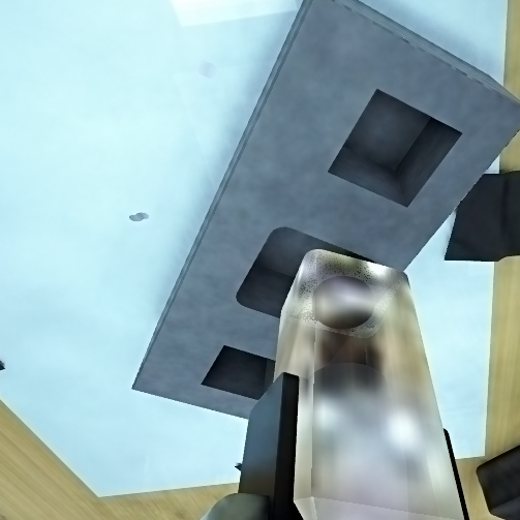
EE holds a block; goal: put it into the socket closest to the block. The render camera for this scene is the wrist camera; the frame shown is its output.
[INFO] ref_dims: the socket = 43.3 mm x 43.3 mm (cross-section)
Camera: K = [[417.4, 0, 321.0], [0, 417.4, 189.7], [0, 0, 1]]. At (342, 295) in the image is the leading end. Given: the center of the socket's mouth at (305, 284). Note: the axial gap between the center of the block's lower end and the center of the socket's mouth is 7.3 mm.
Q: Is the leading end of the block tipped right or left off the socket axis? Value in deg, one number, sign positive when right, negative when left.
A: 1

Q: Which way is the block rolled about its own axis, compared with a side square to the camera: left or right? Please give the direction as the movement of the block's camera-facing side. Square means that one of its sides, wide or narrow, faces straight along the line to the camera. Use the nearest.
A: right

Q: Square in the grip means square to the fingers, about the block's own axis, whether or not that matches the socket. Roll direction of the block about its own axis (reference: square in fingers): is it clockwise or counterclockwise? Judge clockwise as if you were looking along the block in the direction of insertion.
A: counterclockwise

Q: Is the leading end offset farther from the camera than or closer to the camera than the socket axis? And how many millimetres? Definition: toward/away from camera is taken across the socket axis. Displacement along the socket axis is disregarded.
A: closer, 1.0 mm

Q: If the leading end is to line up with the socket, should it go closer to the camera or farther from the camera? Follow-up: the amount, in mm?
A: farther, 1.0 mm

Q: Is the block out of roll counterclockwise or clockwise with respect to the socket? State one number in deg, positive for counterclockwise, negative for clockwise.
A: 8

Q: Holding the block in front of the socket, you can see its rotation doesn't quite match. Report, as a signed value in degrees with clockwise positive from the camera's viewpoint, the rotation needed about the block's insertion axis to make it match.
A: +8 degrees
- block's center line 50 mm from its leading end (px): (349, 437)
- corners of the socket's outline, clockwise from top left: (276, 222), (383, 264), (329, 334), (231, 302)
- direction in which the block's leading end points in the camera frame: [0.01, -0.54, 0.84]
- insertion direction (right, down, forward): [-0.02, -0.53, 0.85]
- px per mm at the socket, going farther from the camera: 1.9
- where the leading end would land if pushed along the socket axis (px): (341, 281)
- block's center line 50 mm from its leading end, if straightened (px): (353, 435)
